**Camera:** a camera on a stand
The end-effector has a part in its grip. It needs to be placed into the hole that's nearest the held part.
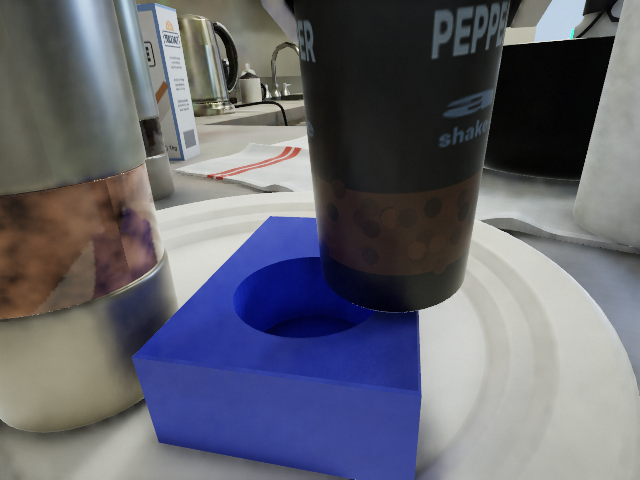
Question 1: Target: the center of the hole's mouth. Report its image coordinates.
(308, 290)
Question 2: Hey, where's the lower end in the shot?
(390, 265)
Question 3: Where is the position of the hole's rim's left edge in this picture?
(235, 290)
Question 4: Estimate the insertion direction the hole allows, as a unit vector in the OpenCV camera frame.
[0.05, 0.91, 0.40]
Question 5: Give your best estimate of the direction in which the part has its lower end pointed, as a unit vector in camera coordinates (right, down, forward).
[0.09, 0.83, 0.54]
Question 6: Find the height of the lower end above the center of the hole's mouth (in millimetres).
5.4 mm
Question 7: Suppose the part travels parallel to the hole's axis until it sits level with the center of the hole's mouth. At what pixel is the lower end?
(390, 281)
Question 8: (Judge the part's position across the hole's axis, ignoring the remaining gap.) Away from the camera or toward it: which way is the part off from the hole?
away
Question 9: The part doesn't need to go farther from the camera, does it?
No, it doesn't.
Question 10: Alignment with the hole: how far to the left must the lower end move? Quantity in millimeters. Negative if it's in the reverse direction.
23.6
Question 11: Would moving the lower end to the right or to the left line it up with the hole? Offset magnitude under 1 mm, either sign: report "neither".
Left
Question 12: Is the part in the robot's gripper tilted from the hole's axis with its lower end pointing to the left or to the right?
Right
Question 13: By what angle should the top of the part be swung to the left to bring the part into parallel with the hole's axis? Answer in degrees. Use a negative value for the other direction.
-2
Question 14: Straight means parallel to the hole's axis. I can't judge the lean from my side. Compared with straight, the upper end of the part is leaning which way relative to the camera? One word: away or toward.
toward
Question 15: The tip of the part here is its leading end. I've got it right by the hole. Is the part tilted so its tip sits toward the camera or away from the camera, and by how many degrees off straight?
Tip away from the camera, 9°
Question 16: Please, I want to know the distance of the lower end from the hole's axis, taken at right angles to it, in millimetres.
24.1 mm
